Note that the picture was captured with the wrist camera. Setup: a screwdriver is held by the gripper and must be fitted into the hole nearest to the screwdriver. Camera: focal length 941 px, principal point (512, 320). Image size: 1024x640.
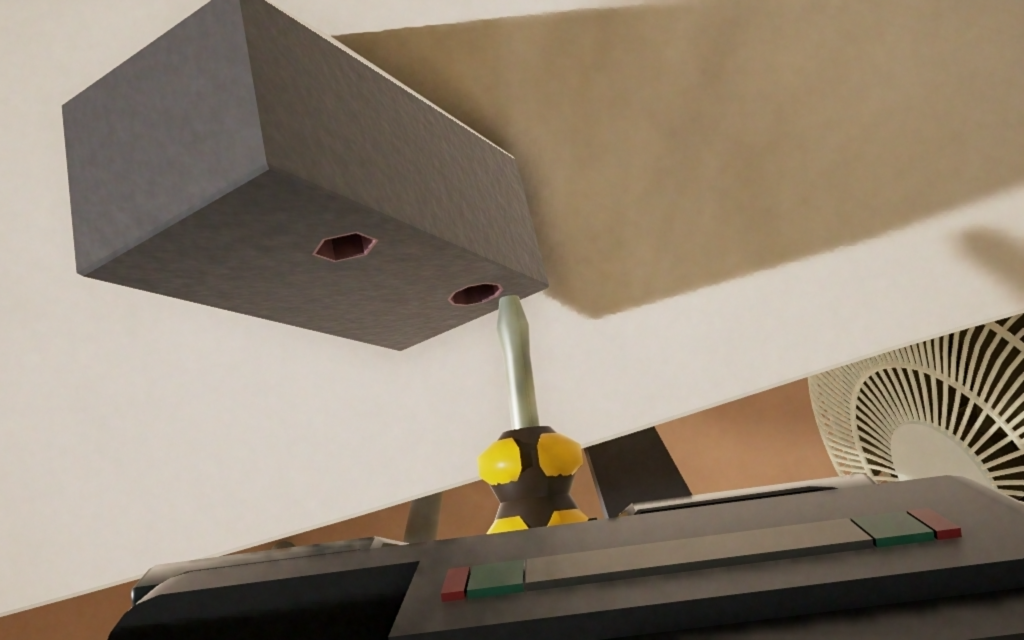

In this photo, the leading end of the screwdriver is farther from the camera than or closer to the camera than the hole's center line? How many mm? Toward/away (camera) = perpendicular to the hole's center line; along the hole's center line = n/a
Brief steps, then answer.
Leading end at (509, 297), hole at (475, 294)
Gap along the axis ≈ 3.8 mm
Pushed straight in, it lands at (504, 277)
Its miss has a component of 10.3 px closer to the camera
Scale that way ≈ 2.09 px/mm
Offset = 10.3 / 2.09 = 4.9 mm
So: 4.9 mm closer
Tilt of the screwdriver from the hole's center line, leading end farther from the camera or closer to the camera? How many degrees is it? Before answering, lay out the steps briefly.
If it were straight, the screwdriver would be seen about 70° from end-on
It's seen about 76° from end-on
Its back end leans 76 - 70 = 6° farther from the camera, so its leading end points closer to the camera
So: 6° closer
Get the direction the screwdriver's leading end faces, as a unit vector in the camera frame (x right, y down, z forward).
[-0.13, -0.97, 0.22]
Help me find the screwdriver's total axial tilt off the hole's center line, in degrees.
8
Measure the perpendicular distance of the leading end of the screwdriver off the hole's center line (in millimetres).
7.3
